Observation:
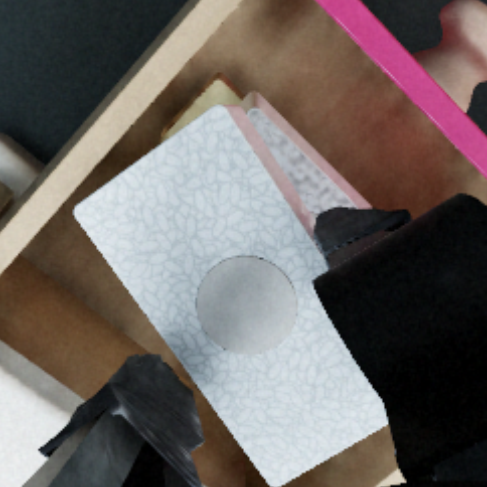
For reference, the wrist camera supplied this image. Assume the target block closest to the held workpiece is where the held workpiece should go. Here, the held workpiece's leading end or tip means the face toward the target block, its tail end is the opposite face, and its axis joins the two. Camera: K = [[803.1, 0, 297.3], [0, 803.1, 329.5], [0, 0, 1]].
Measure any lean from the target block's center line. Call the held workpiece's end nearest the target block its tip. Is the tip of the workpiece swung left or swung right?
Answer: It's swung right.
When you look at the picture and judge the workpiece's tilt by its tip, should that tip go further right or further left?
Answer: The tip should go further left.
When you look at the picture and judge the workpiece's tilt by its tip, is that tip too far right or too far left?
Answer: The tip is too far right.
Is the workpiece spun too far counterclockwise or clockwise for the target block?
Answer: Clockwise
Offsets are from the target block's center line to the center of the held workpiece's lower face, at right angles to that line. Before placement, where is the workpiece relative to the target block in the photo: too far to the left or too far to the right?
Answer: It's too far to the left.
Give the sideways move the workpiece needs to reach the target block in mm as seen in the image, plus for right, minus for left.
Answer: +11.1 mm
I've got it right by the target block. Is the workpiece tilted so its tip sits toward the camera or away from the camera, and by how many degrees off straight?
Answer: Tip away from the camera, 13°
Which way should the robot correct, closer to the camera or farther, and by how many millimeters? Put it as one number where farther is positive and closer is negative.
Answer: +6.5 mm
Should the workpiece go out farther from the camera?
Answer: Yes
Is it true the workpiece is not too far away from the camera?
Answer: Yes
